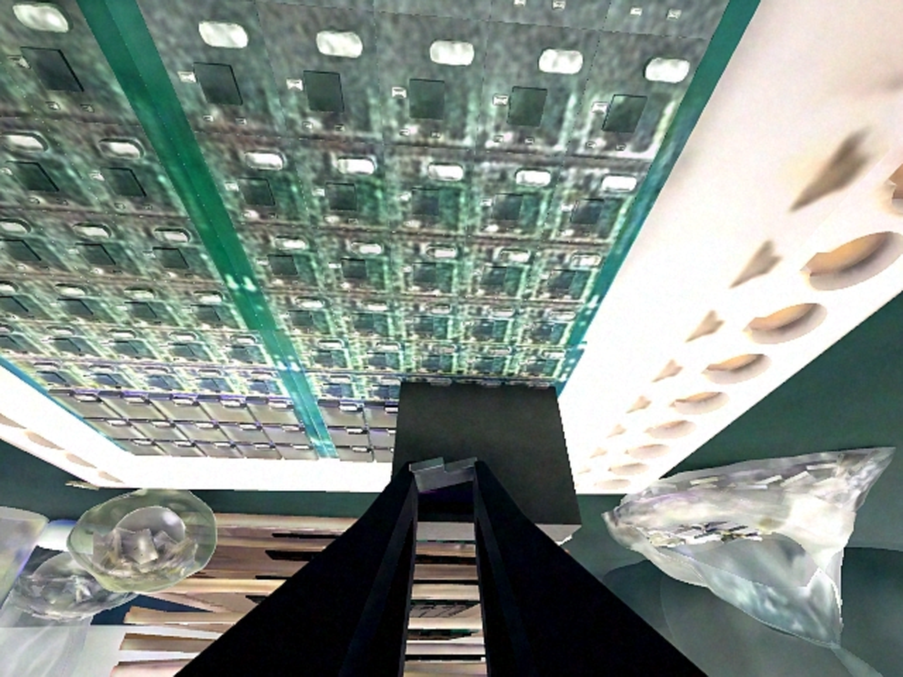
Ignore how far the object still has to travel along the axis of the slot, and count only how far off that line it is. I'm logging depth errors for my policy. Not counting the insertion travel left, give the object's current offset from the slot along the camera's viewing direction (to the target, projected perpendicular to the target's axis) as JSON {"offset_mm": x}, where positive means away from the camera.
{"offset_mm": 1.9}

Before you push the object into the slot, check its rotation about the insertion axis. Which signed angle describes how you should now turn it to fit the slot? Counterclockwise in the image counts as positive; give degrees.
-12.9°

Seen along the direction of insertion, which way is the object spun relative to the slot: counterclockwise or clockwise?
It's spun counterclockwise.

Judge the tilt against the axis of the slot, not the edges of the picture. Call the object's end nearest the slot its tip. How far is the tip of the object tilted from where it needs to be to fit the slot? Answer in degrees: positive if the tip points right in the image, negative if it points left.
+2.7°

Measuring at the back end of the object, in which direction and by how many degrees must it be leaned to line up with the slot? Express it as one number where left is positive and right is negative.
-2.7°

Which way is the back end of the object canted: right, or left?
It's canted left.

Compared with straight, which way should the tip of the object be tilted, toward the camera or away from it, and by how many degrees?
Toward the camera, 4.0°

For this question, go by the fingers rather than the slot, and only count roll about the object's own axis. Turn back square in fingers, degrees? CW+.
+12.2°

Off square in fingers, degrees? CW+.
-12.2°

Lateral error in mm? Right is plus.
-2.6 mm
